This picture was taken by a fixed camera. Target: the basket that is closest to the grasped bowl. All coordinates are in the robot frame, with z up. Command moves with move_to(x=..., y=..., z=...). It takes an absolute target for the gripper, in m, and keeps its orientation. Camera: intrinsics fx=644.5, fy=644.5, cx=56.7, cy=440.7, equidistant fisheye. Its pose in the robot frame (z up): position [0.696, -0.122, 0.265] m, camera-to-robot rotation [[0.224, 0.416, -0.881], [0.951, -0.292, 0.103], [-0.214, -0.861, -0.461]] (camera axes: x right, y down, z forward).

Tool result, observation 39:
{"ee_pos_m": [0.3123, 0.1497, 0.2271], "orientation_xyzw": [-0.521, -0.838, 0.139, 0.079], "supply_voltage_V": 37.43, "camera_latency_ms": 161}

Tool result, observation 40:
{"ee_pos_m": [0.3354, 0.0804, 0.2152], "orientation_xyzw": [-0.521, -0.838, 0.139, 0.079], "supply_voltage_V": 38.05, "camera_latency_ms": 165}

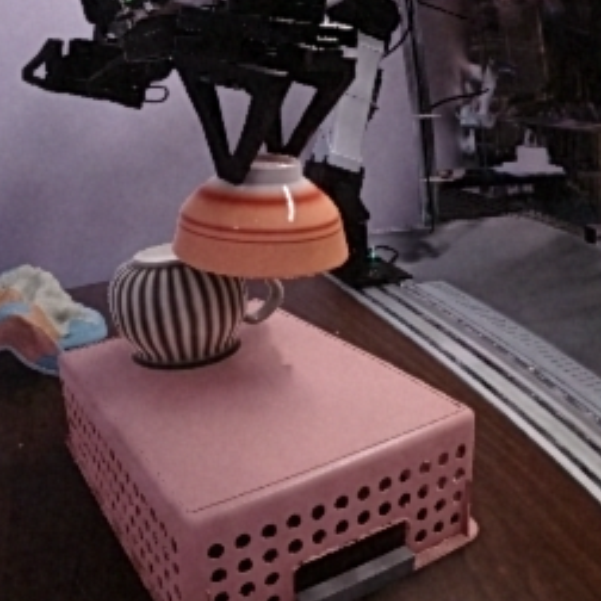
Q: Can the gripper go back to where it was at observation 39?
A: move_to(x=0.3123, y=0.1497, z=0.2271)
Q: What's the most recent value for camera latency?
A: 165 ms
